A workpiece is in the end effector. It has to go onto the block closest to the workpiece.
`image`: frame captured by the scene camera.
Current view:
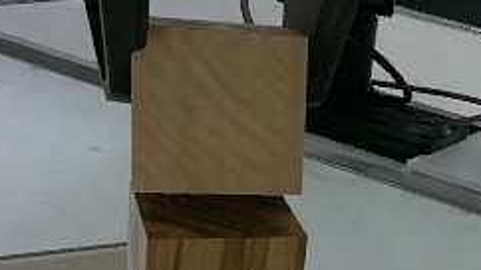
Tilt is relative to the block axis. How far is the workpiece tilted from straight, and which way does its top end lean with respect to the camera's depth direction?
10 degrees, top end away from the camera
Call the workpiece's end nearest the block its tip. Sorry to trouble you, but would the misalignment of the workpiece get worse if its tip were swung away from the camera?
No
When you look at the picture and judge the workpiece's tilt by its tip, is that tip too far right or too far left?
The tip is too far right.
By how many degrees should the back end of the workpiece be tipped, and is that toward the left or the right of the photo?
3°, toward the right.
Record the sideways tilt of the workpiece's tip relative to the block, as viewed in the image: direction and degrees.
Right, 3°
